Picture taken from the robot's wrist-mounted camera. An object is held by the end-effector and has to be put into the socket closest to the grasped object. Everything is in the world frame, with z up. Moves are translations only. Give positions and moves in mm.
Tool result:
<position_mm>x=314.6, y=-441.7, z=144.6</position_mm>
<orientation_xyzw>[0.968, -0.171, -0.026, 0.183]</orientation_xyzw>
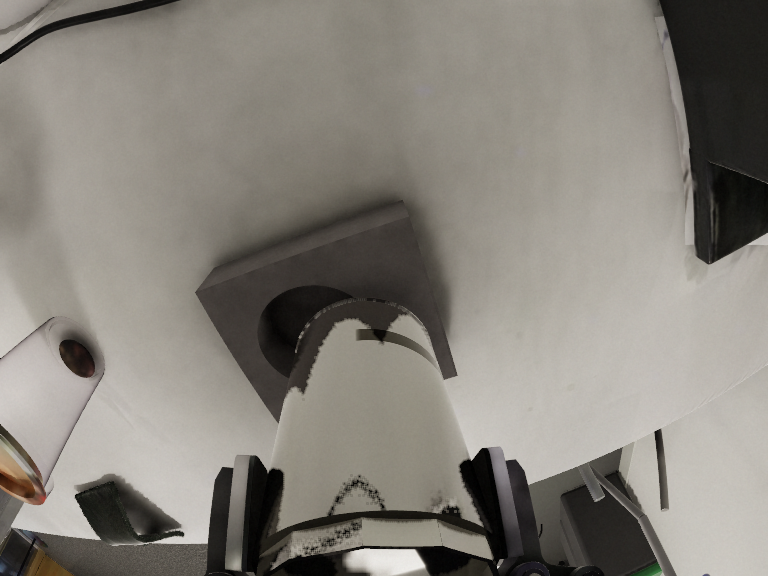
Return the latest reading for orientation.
[0.968, -0.171, -0.026, 0.183]
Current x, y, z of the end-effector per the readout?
x=314.6, y=-441.7, z=144.6
